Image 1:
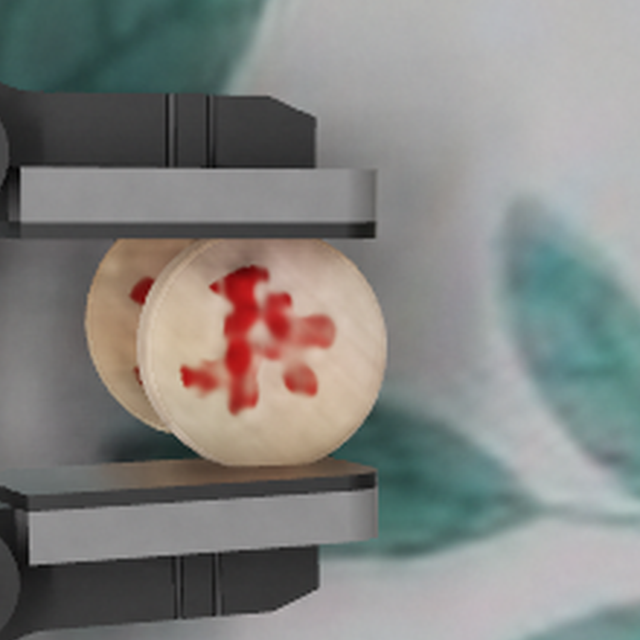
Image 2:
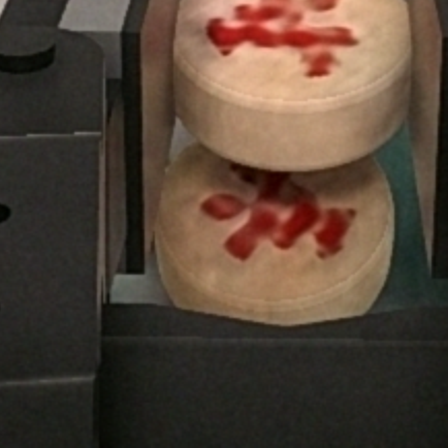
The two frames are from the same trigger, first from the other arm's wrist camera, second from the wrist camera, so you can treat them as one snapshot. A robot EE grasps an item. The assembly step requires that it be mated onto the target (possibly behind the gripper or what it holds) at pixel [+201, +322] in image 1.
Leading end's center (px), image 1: [254, 345]
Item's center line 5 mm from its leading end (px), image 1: [262, 348]
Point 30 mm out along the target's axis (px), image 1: [195, 339]
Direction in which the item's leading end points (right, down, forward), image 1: [-0.19, -0.17, 0.97]
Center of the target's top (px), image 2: [274, 199]
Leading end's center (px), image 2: [292, 95]
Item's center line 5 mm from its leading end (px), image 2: [292, 56]
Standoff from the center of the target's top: 9.6 mm
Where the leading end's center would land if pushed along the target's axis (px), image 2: [292, 156]
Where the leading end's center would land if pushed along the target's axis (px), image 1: [254, 339]
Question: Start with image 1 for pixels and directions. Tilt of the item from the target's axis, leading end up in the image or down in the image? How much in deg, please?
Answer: 0°
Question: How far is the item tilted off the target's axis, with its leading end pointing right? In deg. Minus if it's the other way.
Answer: -9
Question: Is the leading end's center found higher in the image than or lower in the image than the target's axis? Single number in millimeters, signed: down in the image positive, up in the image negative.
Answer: 1.8
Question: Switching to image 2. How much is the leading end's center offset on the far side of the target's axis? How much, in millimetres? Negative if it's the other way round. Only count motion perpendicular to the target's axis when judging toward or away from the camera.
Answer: 5.5
